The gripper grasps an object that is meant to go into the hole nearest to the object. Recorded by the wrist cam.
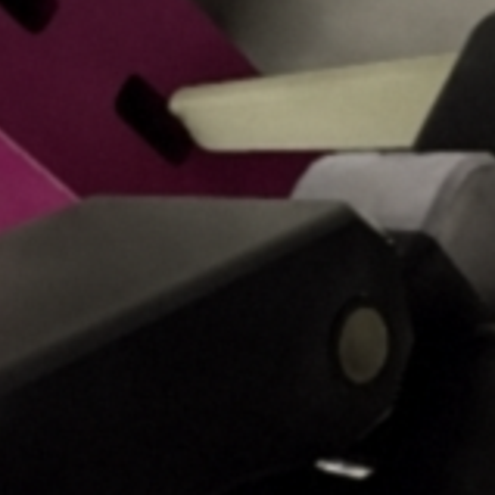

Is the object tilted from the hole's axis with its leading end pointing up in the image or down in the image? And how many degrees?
Up, 4°
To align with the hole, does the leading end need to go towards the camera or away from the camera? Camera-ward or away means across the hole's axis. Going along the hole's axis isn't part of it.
Towards
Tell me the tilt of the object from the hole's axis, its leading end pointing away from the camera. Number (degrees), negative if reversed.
0
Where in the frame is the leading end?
(187, 119)
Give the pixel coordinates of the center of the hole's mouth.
(156, 120)
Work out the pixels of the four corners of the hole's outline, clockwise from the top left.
(132, 68), (200, 133), (179, 172), (109, 107)
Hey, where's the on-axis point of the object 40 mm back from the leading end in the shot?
(406, 105)
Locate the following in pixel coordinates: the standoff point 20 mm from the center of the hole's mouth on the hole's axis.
(253, 104)
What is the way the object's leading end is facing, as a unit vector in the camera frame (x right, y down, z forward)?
[-0.69, 0.08, 0.72]
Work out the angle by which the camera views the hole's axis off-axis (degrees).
39°
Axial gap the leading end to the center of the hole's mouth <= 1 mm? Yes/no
Yes
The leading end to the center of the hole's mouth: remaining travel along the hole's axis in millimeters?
0.3 mm
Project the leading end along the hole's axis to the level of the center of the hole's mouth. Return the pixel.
(186, 120)
